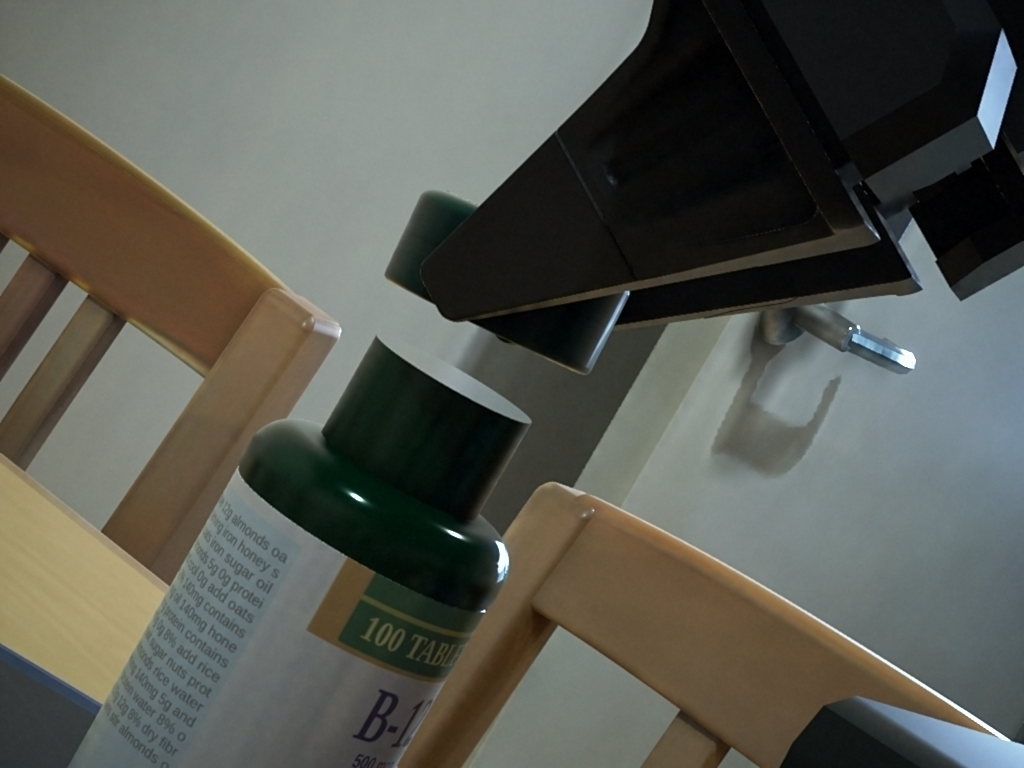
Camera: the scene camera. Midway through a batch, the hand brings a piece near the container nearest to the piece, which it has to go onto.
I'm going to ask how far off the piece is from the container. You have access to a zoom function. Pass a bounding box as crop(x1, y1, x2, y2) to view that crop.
crop(250, 140, 610, 500)
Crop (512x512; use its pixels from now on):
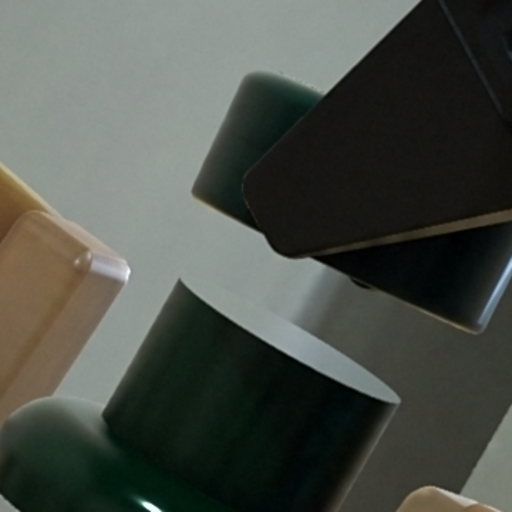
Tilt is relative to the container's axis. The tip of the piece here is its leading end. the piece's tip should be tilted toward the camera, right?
no
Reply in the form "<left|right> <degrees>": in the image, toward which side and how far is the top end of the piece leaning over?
left 4
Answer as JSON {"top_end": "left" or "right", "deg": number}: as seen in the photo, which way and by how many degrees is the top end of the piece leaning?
{"top_end": "left", "deg": 4}
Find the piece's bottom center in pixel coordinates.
[334, 266]
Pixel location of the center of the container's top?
[290, 338]
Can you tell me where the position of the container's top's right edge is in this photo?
[401, 402]
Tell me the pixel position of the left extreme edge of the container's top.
[179, 274]
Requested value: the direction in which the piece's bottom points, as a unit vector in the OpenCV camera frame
[-0.44, 0.90, 0.03]
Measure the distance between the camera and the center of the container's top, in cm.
56.4 cm
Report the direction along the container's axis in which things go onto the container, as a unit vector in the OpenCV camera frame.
[-0.50, 0.86, 0.11]
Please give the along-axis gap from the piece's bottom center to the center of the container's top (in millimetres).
10
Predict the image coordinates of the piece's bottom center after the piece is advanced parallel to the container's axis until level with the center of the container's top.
[292, 340]
